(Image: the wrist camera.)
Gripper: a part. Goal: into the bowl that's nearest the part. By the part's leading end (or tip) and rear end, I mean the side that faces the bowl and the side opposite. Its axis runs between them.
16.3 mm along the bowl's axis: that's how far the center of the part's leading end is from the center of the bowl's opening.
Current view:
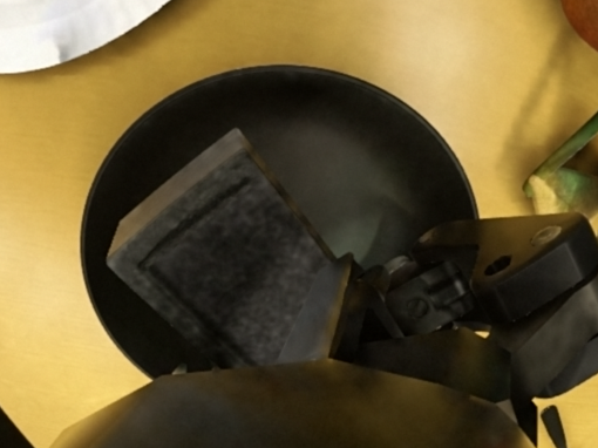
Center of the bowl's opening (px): (281,280)
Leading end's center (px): (285,299)
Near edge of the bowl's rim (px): (275,71)
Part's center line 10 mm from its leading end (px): (290,314)
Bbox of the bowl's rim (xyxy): [86, 75, 475, 414]
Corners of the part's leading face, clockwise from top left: (118,221), (236,126), (410,356), (320,415)
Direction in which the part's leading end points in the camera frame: [-0.23, -0.52, 0.82]
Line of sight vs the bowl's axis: 32.6 degrees
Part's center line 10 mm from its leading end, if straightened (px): (286,315)
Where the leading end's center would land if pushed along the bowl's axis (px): (284,276)
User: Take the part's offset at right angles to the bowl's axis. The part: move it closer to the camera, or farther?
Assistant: Farther
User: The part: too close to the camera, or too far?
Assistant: Too close
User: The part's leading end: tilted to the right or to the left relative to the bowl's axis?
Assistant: Left
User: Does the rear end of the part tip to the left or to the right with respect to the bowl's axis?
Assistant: Right
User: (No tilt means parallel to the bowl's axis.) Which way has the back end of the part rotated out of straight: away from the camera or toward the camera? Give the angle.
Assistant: Toward the camera, 2.6°
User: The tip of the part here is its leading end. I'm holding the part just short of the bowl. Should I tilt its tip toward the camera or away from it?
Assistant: Toward the camera.
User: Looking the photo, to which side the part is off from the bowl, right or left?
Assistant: Right
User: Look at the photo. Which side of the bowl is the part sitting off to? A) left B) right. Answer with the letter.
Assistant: B
